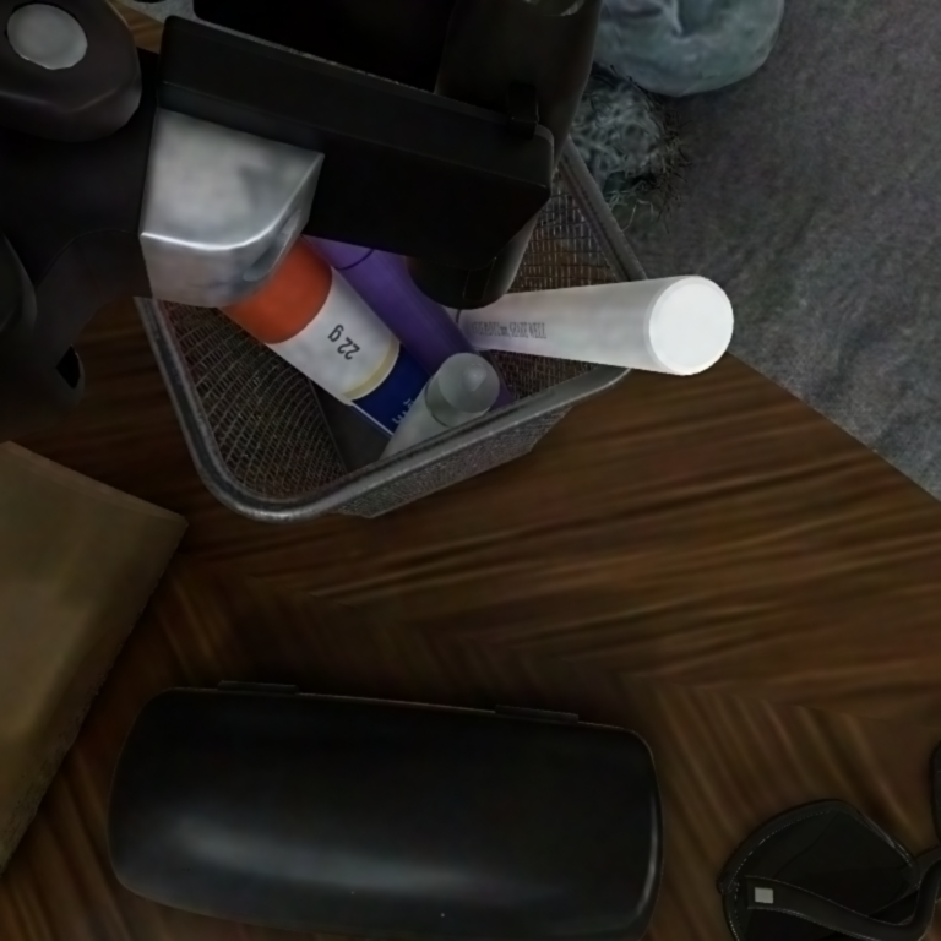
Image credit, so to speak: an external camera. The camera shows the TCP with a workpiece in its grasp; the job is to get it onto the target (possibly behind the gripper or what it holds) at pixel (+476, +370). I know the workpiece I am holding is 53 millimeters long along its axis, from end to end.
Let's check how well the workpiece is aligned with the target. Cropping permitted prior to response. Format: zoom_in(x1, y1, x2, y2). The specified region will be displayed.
zoom_in(310, 160, 570, 420)
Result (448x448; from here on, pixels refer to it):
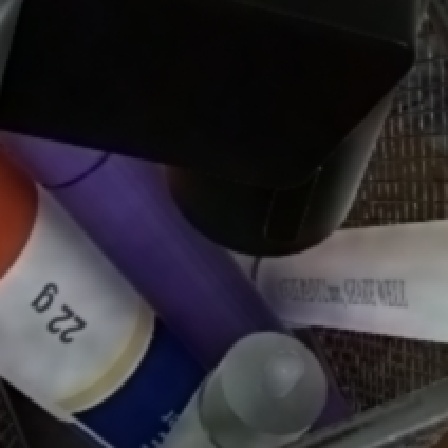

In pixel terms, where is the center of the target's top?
(286, 361)

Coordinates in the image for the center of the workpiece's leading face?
(260, 169)

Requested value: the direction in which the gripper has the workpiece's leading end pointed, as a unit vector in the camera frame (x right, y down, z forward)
[-0.17, 0.24, 0.96]

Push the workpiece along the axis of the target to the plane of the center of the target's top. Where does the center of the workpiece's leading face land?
(272, 314)

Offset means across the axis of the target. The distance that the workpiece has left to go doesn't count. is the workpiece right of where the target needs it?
no

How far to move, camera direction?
6 mm toward the camera.

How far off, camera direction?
6 mm too far from the camera.

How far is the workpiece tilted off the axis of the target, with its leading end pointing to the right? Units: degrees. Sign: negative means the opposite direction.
-11.3

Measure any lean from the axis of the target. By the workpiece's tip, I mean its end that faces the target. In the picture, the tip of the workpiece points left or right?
left

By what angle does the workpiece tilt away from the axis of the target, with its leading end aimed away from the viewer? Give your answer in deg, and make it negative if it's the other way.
+0.1

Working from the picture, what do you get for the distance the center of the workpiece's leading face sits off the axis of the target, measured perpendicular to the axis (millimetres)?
6 mm
